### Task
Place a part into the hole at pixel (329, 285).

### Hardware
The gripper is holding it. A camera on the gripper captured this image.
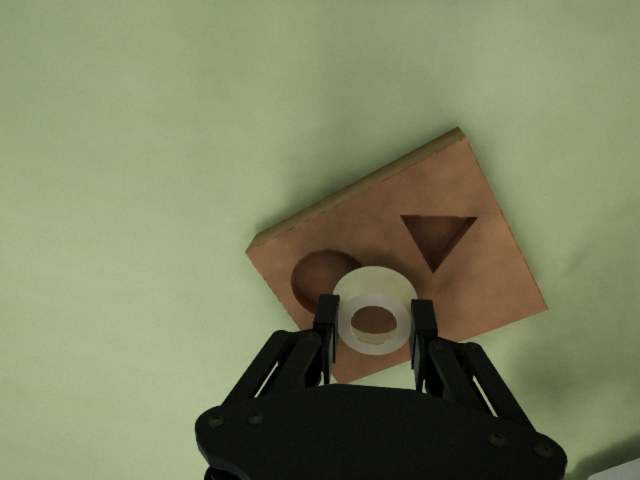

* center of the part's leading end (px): (374, 303)
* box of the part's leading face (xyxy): [332, 265, 417, 337]
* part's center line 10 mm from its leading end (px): (373, 317)
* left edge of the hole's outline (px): (290, 279)
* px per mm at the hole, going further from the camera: 1.8
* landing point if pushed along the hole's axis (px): (375, 279)
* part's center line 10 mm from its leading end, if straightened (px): (373, 316)
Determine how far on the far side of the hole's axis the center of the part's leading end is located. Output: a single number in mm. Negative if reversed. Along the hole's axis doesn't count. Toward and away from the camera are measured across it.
-6.4
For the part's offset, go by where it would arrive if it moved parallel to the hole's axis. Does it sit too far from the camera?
No.
